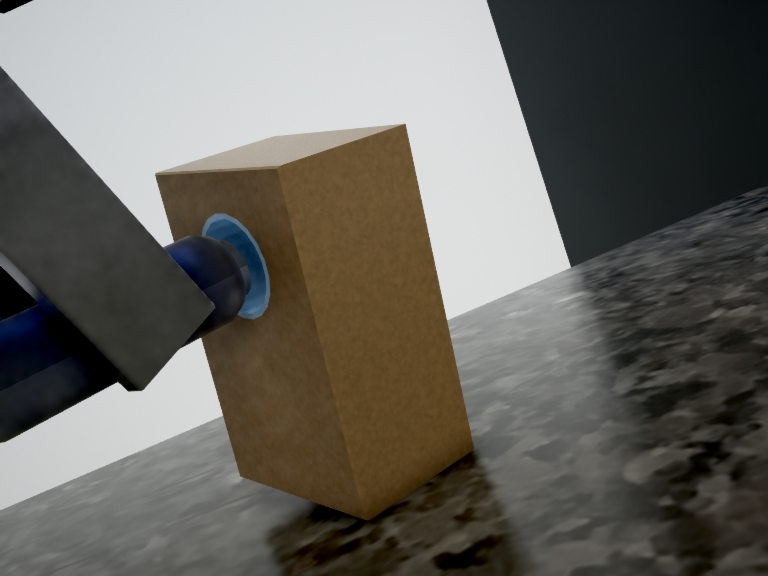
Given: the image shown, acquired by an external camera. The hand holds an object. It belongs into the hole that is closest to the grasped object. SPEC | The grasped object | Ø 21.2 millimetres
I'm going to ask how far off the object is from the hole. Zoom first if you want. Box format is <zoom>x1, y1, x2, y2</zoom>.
<zoom>0, 110, 420, 530</zoom>
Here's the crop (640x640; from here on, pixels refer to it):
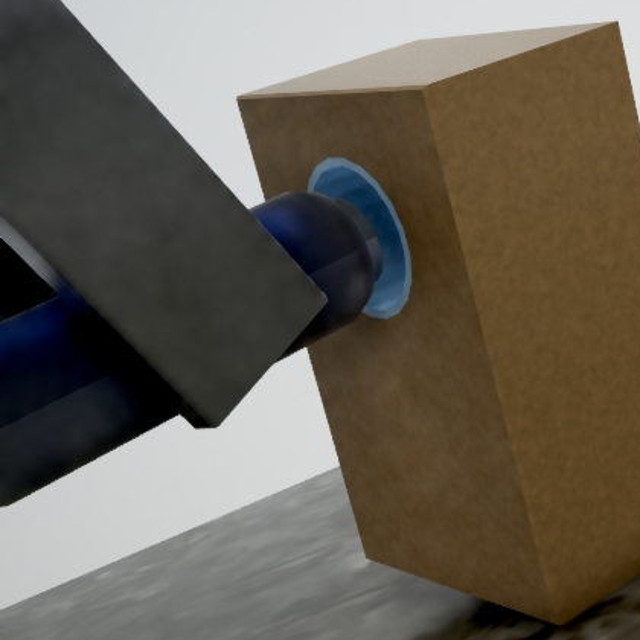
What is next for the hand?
Tilt the object's back end 4° toward the top of the picture, pivoting on its leading end. Move the object 1 mm toward the viewer. Then slide it straight in.
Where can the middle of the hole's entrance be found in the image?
[357, 239]
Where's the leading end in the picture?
[352, 241]
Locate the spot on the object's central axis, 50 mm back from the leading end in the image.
[48, 391]
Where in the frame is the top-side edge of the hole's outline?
[327, 167]
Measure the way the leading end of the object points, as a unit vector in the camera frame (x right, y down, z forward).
[0.70, -0.40, 0.60]
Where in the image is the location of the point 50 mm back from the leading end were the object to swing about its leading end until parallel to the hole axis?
[40, 366]
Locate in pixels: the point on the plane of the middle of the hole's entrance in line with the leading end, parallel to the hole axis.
[355, 239]
